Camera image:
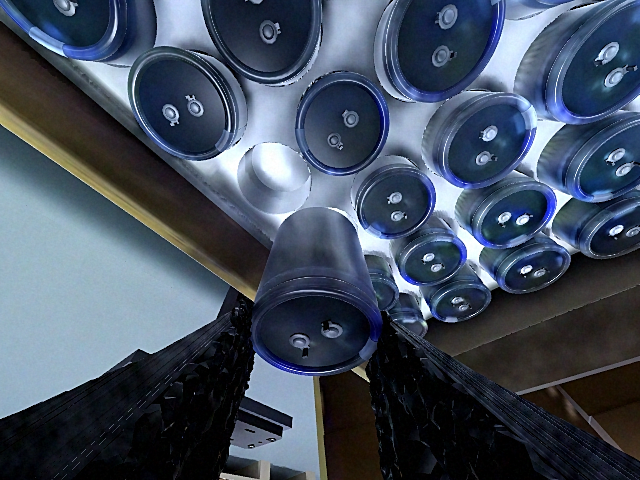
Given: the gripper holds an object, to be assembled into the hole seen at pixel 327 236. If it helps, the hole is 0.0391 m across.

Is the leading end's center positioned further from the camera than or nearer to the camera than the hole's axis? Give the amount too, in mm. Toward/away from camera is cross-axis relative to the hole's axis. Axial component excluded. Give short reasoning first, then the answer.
Leading end at [317, 244], hole at [327, 236]
Gap along the axis ≈ 33.4 mm
Pushed straight in, it lands at [317, 211]
Its miss has a component of 25.4 px nearer to the camera
Scale that way ≈ 1.44 px/mm
Offset = 25.4 / 1.44 = 17.6 mm
Answer: nearer, 17.6 mm

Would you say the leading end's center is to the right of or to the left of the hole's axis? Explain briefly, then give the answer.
Leading end at [317, 244], hole at [327, 236]
Gap along the axis ≈ 33.4 mm
Pushed straight in, it lands at [317, 211]
Its miss has a component of 8.9 px to the left
Scale that way ≈ 1.66 px/mm
Offset = 8.9 / 1.66 = 5.4 mm
Answer: left

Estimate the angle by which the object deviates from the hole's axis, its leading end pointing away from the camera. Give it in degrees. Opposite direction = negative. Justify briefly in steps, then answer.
Leading end at [317, 244]
50 mm back along its center line: [315, 339]
If it were straight, that would be at [317, 346]
The difference has a component of 6.7 px nearer to the camera
At about 2.08 px/mm, that's 6.7 / 2.08 = 3.2 mm
Its rear end leans asin(3.2 / 50) = 4° that way, so its leading end points further from the camera
Answer: 4

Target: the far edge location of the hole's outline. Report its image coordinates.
[327, 261]

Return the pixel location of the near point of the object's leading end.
[315, 205]

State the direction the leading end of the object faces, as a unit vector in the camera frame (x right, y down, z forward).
[0.00, -0.51, 0.86]
